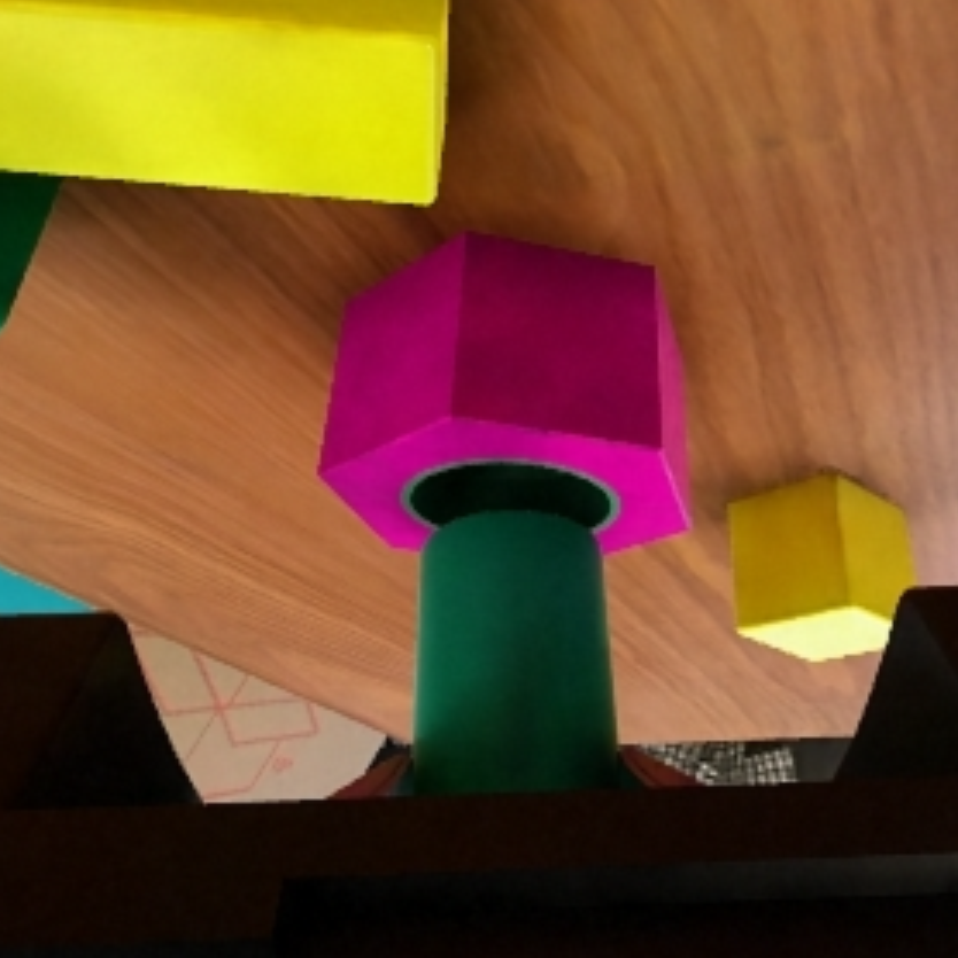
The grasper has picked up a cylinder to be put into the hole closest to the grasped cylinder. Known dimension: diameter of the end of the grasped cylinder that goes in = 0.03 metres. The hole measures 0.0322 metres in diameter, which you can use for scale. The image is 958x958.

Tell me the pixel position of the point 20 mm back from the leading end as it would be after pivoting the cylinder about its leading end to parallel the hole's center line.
[505, 679]
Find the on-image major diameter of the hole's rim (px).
200 px
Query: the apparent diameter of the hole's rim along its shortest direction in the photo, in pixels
78 px
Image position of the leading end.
[511, 551]
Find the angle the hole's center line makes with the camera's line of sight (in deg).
68°
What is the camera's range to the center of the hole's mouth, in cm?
17.2 cm
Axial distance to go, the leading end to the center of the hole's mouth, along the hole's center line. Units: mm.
4.2 mm
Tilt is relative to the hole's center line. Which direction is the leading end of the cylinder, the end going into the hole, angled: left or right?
left
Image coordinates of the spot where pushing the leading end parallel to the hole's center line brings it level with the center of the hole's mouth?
[512, 526]
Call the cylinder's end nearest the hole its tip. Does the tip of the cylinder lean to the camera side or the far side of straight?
It leans to the far side, by 6°.
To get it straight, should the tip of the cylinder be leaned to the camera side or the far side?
Lean it 6° to the camera side.
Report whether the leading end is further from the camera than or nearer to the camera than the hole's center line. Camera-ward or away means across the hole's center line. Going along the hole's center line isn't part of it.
further
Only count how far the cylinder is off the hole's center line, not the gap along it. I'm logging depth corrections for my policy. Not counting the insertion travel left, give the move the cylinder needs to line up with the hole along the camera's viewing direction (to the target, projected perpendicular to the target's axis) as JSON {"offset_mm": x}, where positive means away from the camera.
{"offset_mm": -9.1}
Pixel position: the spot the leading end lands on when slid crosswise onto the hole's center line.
[509, 530]
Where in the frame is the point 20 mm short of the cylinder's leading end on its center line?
[513, 675]
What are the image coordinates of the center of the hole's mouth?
[510, 505]
